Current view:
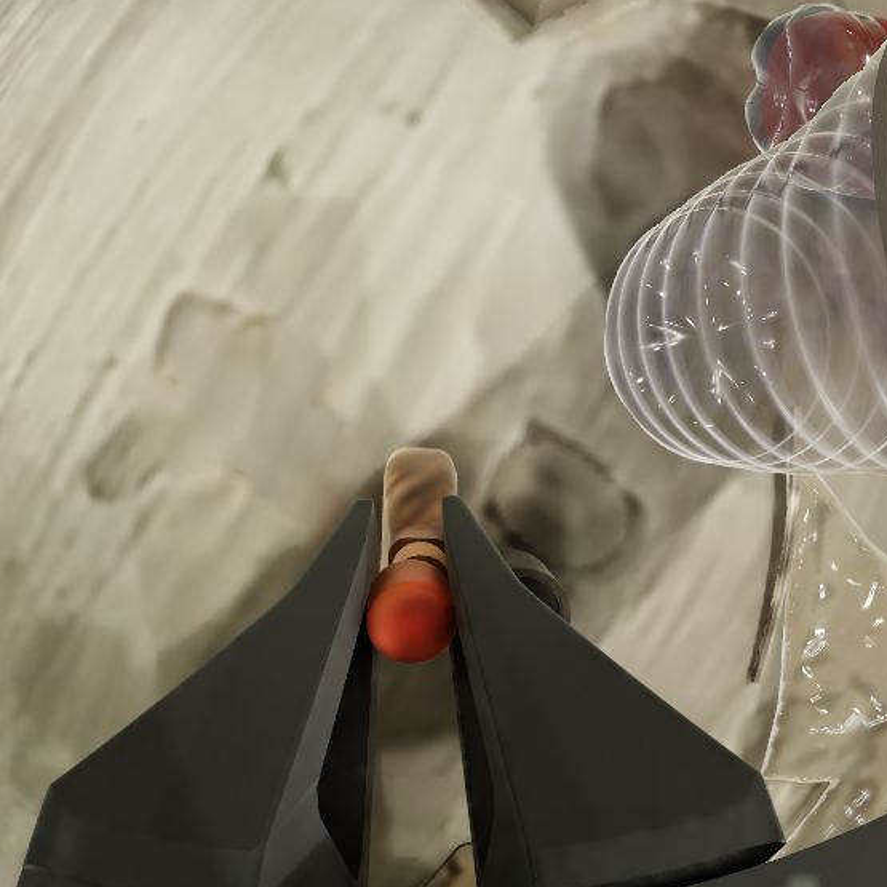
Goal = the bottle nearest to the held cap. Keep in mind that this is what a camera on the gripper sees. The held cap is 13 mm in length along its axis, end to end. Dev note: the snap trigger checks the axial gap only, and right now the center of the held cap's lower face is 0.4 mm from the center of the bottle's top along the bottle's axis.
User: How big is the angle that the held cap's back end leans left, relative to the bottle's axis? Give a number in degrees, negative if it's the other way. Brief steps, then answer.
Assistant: Leading end at (410, 596)
10 mm back along its center line: (411, 618)
If it were straight, that would be at (410, 618)
The difference has a component of 0.9 px right
At about 7.42 px/mm, that's 0.9 / 7.42 = 0.1 mm
Its back end leans asin(0.1 / 10) = 1° that way, so its leading end points left
Final answer: -1

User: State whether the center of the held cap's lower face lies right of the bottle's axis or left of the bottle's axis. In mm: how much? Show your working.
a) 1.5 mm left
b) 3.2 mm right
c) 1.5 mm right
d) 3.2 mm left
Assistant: Leading end at (410, 596), bottle at (420, 584)
Gap along the axis ≈ 0.4 mm
Pushed straight on, it lands at (410, 596)
Its miss has a component of 10.1 px left
Scale that way ≈ 6.65 px/mm
Offset = 10.1 / 6.65 = 1.5 mm
Final answer: a

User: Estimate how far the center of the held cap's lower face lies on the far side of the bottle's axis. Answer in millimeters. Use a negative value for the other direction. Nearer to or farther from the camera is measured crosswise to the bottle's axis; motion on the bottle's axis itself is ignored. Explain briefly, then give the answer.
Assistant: Leading end at (410, 596), bottle at (420, 584)
Gap along the axis ≈ 0.4 mm
Pushed straight on, it lands at (410, 596)
Its miss has a component of 11.9 px farther from the camera
Scale that way ≈ 6.14 px/mm
Offset = 11.9 / 6.14 = 1.9 mm
Final answer: 1.9

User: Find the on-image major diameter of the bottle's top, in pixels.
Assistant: 62

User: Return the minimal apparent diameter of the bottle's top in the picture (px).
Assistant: 57

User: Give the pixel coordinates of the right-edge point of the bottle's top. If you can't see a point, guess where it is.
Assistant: (451, 583)

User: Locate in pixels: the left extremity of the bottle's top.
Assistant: (389, 584)

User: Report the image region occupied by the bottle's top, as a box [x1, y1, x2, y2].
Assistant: [389, 555, 451, 612]

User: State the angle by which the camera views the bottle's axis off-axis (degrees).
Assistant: 16

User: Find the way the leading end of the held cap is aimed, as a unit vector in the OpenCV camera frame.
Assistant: [0.00, 0.16, 0.99]

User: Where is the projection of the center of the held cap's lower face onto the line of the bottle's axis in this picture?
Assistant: (420, 584)
